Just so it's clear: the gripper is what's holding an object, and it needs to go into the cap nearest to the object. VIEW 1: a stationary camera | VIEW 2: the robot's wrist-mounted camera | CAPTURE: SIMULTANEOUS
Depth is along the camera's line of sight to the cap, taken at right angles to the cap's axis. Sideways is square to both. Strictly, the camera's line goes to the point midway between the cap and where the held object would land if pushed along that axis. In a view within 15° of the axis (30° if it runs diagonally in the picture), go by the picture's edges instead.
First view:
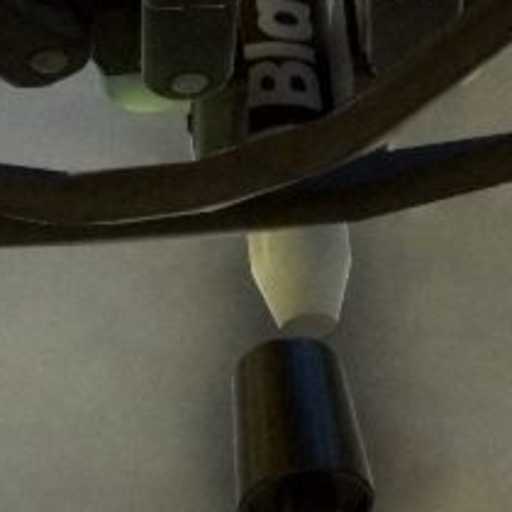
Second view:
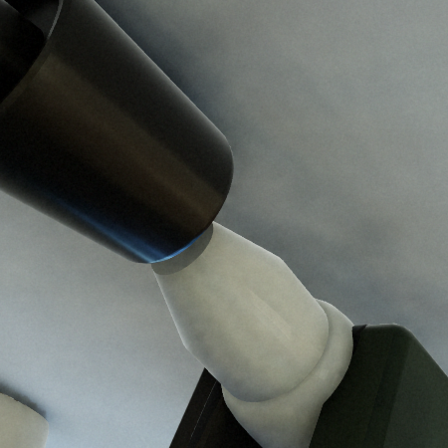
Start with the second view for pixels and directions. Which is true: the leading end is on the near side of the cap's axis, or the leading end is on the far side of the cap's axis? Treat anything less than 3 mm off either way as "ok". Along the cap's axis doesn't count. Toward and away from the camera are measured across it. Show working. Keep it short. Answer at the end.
The second view: leading end at (181, 244), cap at (174, 195)
The first view: leading end at (308, 326), cap at (286, 371)
Let g be the gap along the axis, d the offset away from the second view's camera, and s the offset downward in the second view
s ≈ 3.6 mm
In the second view it looks 3.8 mm out along the axis: 0.82 g - 0.57 d + 0.01 s = 3.8
In the first view it looks 4.0 mm across the axis (right is positive): 0.8 d + 0.6 s = 4.0
Solving: g = 6.2 mm, d = 2.3 mm
So: ok
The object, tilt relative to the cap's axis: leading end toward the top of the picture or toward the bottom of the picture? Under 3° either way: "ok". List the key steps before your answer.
Leading end at (181, 244)
20 mm back along its center line: (280, 354)
If it were straight, that would be at (290, 322)
The difference has a component of 31.3 px toward the bottom of the picture
At about 8.55 px/mm, that's 31.3 / 8.55 = 3.7 mm
Its tail end leans asin(3.7 / 20) = 11° that way, so its leading end points toward the top of the picture
So: up
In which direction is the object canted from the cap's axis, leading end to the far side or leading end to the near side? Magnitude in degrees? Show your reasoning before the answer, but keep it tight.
Leading end at (181, 244)
20 mm back along its center line: (280, 354)
If it were straight, that would be at (290, 322)
The difference has a component of 13.1 px to the near side
At about 6.2 px/mm, that's 13.1 / 6.2 = 2.1 mm
Its tail end leans asin(2.1 / 20) = 6° that way, so its leading end points to the far side
So: far side, 6°
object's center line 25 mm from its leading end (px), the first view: (290, 174)
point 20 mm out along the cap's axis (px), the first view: (271, 263)
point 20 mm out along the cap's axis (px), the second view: (289, 283)
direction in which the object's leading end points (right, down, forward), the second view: [-0.54, -0.68, -0.49]
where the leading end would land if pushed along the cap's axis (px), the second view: (142, 216)
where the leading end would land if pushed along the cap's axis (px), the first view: (314, 360)
